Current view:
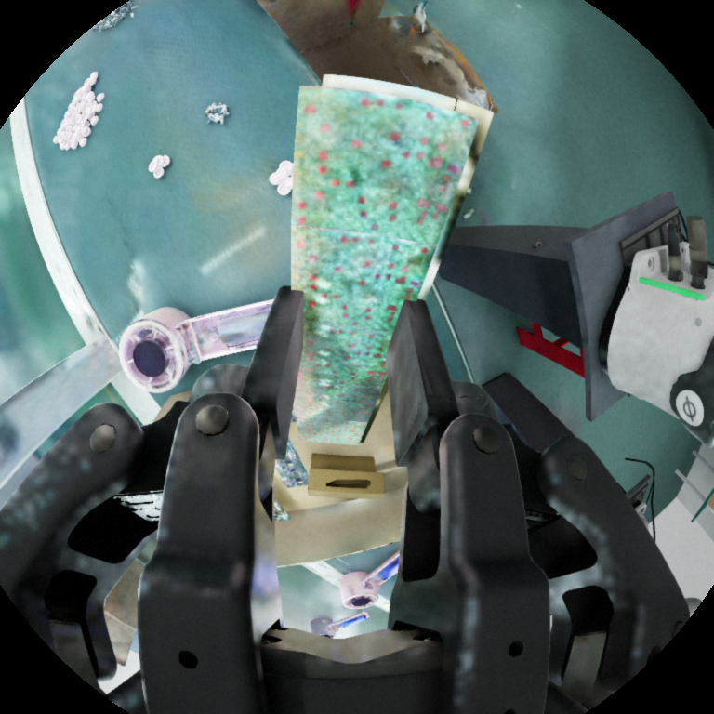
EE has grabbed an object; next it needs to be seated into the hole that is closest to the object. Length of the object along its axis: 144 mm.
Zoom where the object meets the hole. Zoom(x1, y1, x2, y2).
zoom(200, 240, 480, 520)
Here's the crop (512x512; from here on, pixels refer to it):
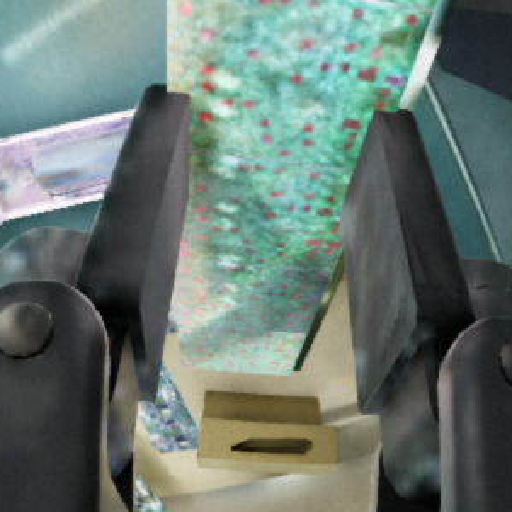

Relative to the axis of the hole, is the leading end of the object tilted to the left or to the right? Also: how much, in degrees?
Left, 0.4°

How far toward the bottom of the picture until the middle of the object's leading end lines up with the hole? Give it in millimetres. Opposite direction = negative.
1.0

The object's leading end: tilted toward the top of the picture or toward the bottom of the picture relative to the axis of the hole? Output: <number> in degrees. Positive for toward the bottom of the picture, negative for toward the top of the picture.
1.2

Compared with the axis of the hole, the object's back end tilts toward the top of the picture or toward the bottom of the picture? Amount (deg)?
Up, 1.2°

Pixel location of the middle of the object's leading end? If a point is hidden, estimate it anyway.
(241, 366)

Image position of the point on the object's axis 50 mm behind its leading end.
(258, 275)

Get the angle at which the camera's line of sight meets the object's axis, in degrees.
21.8°

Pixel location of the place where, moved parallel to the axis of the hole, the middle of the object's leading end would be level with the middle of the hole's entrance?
(228, 441)

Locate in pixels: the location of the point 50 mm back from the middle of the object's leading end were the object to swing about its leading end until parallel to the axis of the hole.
(256, 279)

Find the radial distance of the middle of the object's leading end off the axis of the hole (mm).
20.1 mm
